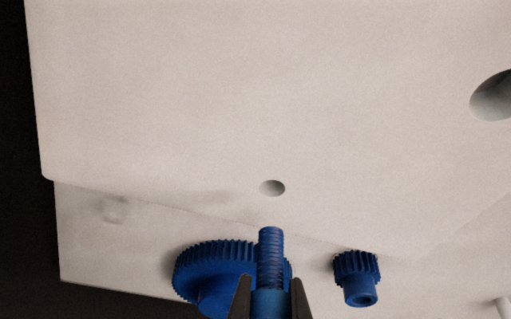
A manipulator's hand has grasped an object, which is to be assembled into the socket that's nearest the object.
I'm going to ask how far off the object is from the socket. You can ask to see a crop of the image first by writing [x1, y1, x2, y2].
[140, 99, 360, 319]
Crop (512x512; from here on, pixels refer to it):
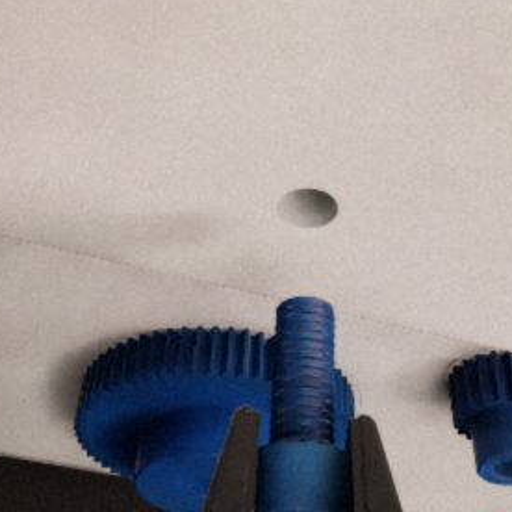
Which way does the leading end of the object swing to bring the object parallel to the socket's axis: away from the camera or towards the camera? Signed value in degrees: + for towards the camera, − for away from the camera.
-4
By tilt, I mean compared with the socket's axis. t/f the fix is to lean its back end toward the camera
true
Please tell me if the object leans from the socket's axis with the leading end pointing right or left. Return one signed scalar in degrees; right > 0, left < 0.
1
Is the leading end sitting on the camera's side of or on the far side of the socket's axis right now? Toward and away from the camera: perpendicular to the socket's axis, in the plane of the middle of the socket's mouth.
far side
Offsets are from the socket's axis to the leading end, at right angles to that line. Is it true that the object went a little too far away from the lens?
Yes
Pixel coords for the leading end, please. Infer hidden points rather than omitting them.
(305, 311)
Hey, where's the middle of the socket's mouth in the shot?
(306, 209)
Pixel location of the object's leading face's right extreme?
(335, 312)
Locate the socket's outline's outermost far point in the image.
(306, 229)
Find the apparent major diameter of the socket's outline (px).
60 px
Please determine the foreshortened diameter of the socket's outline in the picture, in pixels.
40 px
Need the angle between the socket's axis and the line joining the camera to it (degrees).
50°
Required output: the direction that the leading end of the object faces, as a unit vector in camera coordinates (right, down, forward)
[0.05, -0.76, 0.65]
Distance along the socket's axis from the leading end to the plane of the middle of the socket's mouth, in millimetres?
16.5 mm
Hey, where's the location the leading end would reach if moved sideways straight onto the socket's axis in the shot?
(306, 303)
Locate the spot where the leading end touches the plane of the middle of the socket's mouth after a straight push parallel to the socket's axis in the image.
(306, 217)
